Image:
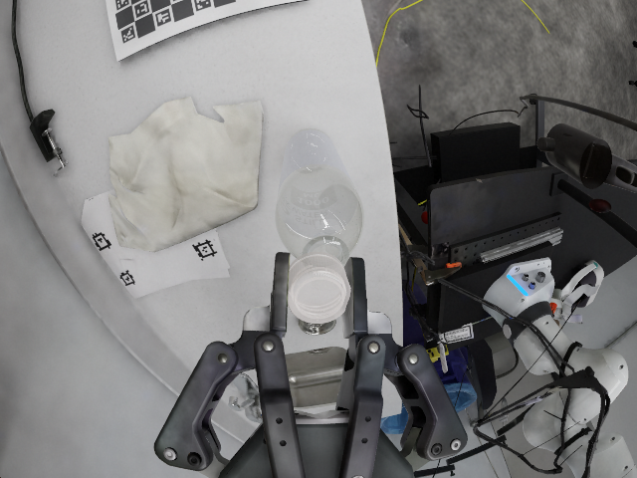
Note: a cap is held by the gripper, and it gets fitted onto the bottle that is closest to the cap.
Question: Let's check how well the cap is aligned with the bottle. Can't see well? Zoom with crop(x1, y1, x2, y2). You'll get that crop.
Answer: crop(220, 170, 400, 350)
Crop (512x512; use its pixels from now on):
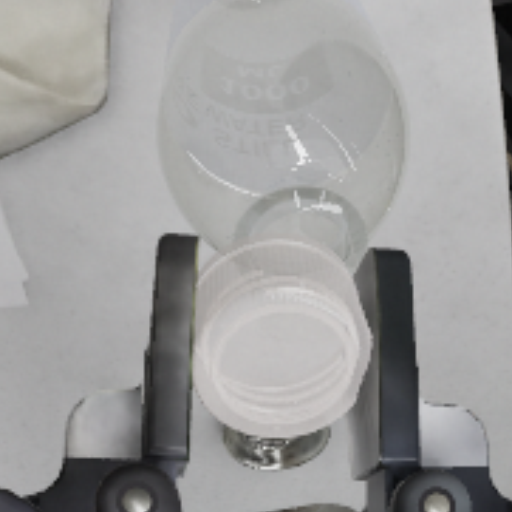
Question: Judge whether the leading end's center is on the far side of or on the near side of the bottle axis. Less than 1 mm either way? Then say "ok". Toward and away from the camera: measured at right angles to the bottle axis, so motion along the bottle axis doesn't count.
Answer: near side
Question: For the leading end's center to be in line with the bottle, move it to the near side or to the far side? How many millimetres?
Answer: 13 mm to the far side
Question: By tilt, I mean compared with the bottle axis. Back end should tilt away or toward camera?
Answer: away
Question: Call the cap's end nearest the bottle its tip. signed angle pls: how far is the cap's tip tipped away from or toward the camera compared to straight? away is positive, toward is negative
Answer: +10.2°
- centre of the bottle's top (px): [300, 250]
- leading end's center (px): [272, 309]
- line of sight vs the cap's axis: 30.5°
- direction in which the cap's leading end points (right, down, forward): [-0.09, -0.37, 0.92]
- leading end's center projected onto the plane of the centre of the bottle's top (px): [263, 206]
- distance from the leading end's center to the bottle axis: 15 mm
